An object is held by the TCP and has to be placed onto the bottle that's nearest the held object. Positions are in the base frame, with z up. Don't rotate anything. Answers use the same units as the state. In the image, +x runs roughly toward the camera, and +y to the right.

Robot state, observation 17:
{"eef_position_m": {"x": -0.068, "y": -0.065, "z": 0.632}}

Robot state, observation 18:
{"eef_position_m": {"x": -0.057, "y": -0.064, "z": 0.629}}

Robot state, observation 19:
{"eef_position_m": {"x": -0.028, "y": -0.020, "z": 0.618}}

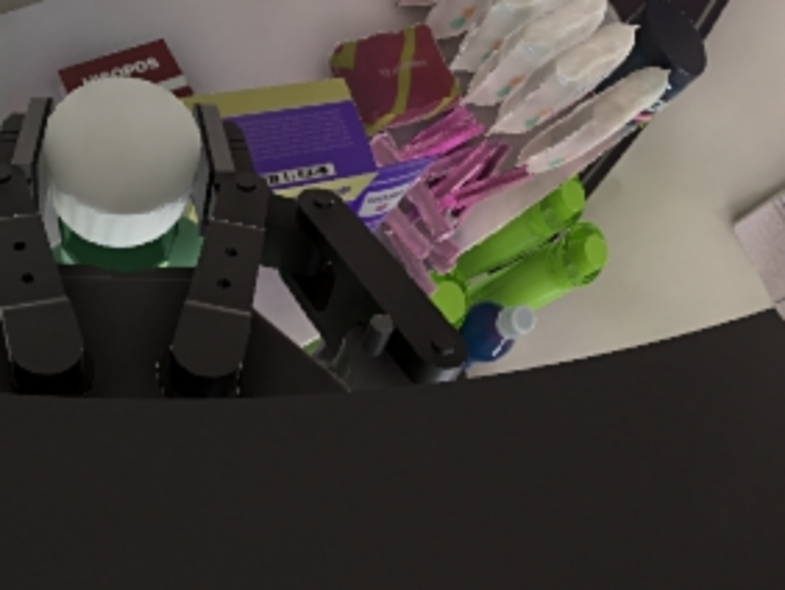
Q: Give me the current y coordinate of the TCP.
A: -0.020
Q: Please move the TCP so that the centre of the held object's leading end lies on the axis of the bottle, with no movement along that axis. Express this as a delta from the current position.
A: {"x": 0.013, "y": 0.001, "z": 0.000}
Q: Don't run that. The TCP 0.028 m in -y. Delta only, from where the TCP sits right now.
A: {"x": 0.000, "y": -0.028, "z": 0.000}
